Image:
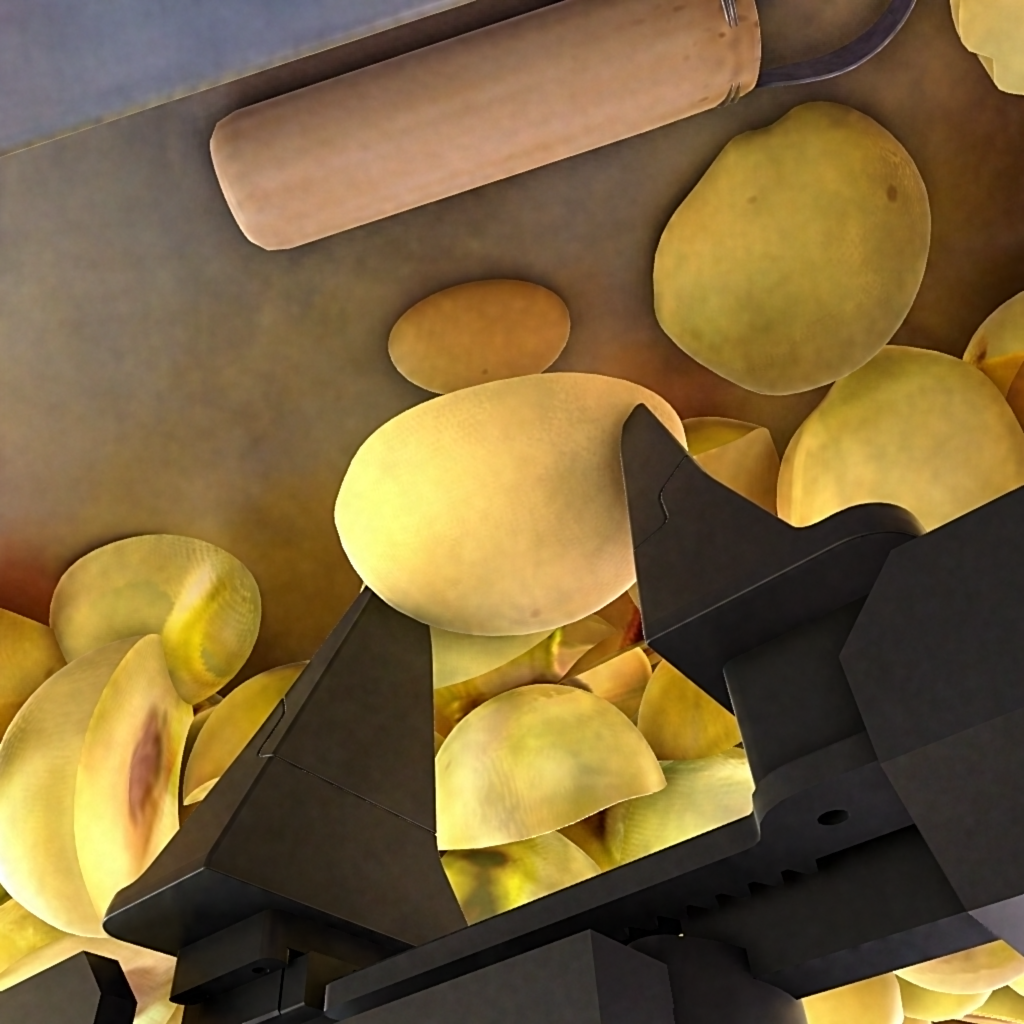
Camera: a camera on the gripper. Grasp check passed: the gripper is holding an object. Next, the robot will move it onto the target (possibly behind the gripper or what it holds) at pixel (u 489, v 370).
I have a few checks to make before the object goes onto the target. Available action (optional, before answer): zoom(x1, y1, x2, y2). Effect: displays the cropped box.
zoom(340, 210, 820, 690)
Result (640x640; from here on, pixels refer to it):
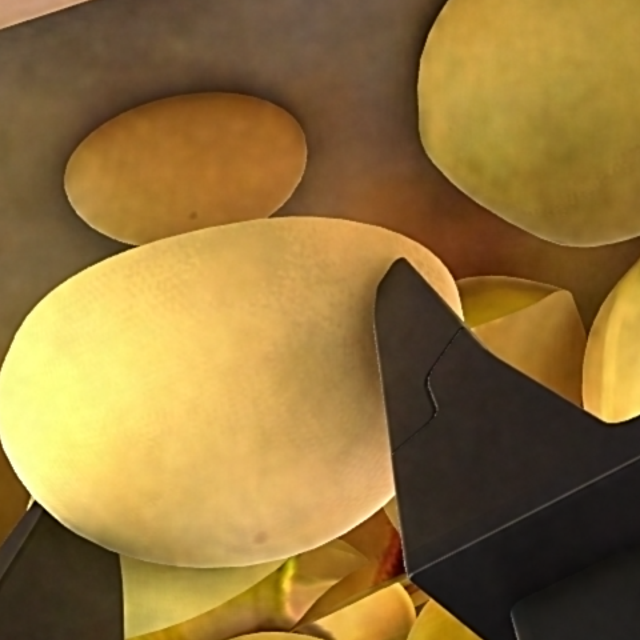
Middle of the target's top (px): (199, 214)
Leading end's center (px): (229, 367)
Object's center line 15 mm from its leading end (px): (252, 448)
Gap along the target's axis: 32 mm
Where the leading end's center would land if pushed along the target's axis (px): (189, 228)
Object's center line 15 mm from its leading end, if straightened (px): (251, 442)

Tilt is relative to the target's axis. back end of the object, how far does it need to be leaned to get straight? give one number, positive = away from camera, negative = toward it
-5°

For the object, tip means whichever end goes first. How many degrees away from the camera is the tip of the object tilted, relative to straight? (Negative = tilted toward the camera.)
-5°

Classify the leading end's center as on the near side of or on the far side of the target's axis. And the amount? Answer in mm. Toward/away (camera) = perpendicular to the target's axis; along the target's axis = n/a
2 mm to the far side

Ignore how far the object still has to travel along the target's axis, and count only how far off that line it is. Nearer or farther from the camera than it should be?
farther
